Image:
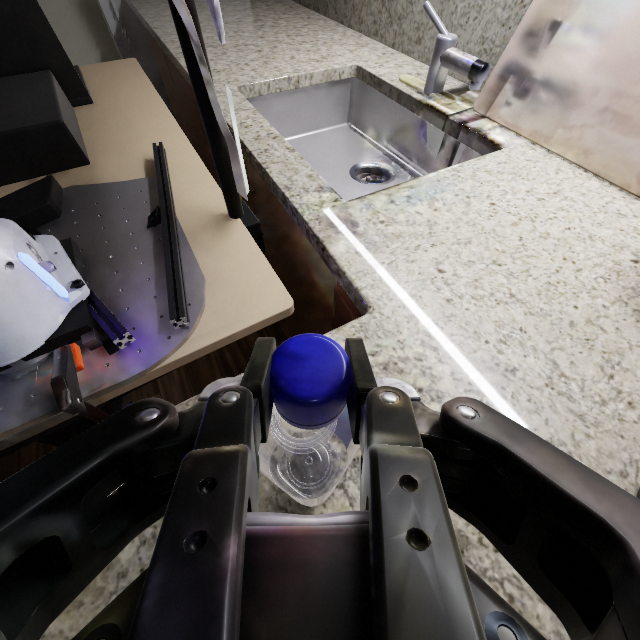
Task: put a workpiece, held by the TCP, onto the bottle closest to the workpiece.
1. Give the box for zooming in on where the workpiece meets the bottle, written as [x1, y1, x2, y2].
[220, 320, 370, 470]
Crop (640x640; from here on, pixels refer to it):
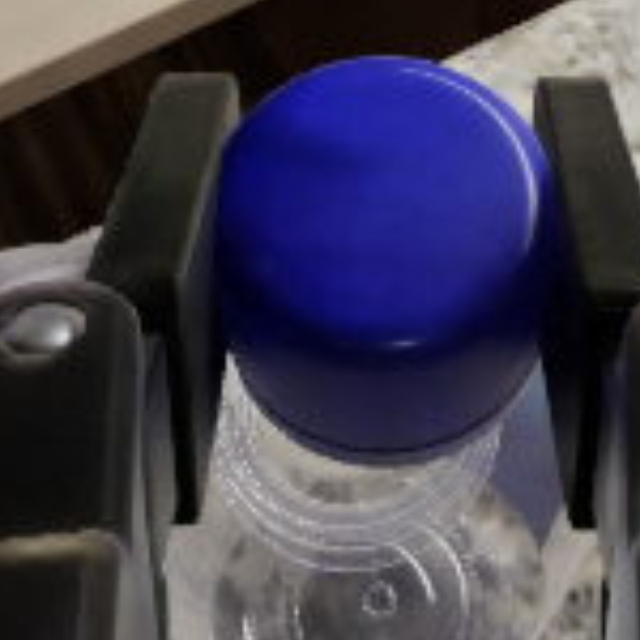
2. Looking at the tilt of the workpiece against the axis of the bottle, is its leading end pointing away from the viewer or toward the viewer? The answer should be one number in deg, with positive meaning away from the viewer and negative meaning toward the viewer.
-6.1
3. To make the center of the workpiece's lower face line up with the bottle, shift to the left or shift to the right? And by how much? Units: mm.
4.7 mm left
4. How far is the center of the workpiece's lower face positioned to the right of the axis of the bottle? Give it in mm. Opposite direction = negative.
4.7
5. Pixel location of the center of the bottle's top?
[342, 336]
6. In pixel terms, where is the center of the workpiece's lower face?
[387, 310]
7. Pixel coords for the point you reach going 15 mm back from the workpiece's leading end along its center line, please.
[383, 233]
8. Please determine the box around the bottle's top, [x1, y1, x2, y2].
[217, 222, 465, 464]
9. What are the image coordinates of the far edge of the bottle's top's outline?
[332, 222]
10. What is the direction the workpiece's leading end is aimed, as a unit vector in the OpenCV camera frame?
[0.00, 0.64, 0.77]
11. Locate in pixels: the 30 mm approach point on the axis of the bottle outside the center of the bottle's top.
[324, 215]
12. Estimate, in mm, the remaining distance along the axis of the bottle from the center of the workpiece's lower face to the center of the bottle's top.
8.1 mm
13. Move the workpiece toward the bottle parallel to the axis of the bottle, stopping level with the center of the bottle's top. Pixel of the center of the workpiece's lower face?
[388, 338]
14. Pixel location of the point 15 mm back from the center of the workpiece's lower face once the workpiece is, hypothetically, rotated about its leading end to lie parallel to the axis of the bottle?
[384, 250]
